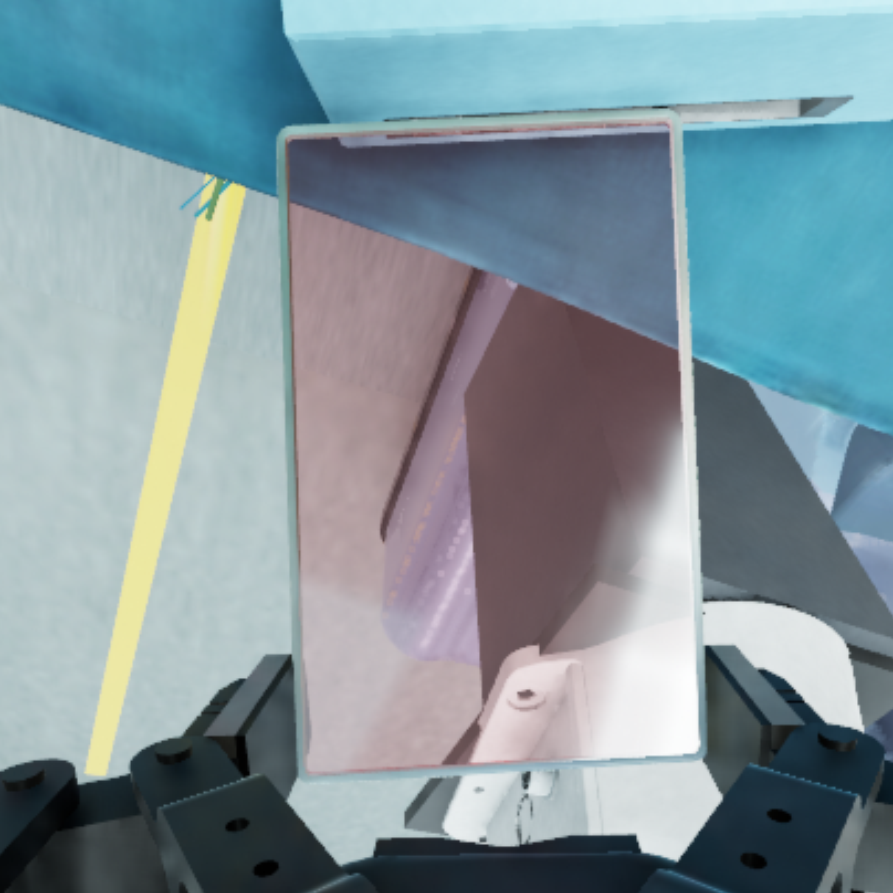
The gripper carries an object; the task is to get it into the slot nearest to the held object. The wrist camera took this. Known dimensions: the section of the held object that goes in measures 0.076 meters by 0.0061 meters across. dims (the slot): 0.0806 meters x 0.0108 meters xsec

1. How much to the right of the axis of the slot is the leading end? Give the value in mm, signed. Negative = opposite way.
-27
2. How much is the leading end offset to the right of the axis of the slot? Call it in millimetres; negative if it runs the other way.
-27
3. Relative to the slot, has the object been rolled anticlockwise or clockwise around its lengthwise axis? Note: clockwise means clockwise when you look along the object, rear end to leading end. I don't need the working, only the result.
Anticlockwise
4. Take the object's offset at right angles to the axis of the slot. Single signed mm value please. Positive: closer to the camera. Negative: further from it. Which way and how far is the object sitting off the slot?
12
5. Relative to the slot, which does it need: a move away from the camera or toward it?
away
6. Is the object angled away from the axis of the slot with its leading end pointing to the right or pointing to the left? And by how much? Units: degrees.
Left, 0.5°
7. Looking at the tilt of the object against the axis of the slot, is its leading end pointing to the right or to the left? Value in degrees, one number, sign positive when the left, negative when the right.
0.5
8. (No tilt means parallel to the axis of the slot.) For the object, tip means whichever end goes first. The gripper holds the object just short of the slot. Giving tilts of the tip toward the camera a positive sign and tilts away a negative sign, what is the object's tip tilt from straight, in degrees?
-11.3°
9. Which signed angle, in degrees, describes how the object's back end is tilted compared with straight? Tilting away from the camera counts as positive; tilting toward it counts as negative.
-11.3°
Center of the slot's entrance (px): (613, 117)
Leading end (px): (475, 121)
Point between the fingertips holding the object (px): (499, 686)
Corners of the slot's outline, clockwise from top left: (410, 118), (828, 98), (802, 117), (413, 136)
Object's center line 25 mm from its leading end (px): (481, 257)
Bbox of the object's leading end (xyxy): [276, 102, 677, 139]
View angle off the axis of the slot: 74.0°
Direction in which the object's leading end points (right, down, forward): [-0.04, -1.00, -0.06]
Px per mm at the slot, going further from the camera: 1.7
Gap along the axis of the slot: 2 mm
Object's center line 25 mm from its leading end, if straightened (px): (482, 264)
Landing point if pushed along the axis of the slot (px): (475, 109)
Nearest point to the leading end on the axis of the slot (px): (614, 129)
